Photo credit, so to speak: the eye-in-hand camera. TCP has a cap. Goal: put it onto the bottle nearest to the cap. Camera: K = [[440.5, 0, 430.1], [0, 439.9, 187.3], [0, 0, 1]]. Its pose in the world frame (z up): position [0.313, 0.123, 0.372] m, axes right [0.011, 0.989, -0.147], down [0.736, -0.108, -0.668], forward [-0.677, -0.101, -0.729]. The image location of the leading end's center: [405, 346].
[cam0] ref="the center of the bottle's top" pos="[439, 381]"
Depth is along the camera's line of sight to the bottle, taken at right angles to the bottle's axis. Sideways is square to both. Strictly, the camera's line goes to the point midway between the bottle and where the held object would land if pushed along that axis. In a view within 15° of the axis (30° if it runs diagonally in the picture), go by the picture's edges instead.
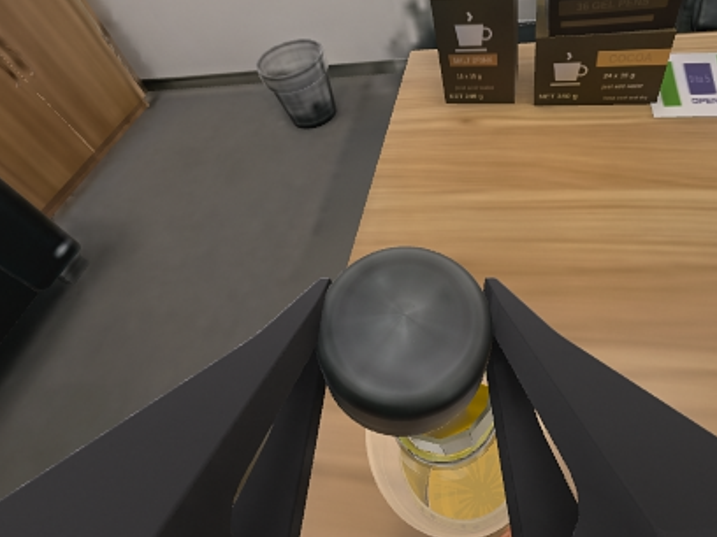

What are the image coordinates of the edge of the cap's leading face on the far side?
[379, 279]
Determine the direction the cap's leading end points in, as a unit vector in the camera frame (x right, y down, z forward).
[-0.03, 0.67, 0.74]
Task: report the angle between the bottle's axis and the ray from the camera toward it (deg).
20
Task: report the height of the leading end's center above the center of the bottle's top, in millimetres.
35
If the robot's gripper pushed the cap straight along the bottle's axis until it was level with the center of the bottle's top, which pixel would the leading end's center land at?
[426, 391]
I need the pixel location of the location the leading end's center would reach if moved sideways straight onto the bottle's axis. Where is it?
[421, 334]
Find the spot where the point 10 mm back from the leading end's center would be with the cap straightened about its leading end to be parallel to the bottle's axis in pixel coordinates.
[397, 329]
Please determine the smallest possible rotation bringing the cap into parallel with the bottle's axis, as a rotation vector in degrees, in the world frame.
[10, -1, 0]
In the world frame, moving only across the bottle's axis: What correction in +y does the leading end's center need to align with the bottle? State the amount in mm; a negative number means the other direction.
4
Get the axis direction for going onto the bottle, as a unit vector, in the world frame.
[0.00, 0.00, -1.00]
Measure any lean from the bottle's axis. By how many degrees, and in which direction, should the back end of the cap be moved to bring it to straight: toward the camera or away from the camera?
5°, away from the camera
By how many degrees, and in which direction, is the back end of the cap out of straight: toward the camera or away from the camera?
5°, toward the camera
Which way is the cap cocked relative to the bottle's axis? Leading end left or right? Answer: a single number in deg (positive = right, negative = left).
-9
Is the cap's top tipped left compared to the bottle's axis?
No
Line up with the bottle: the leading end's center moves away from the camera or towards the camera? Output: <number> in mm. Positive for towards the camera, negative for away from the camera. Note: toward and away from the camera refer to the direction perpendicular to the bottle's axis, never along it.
-1
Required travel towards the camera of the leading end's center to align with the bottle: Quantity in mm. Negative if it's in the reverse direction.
-1
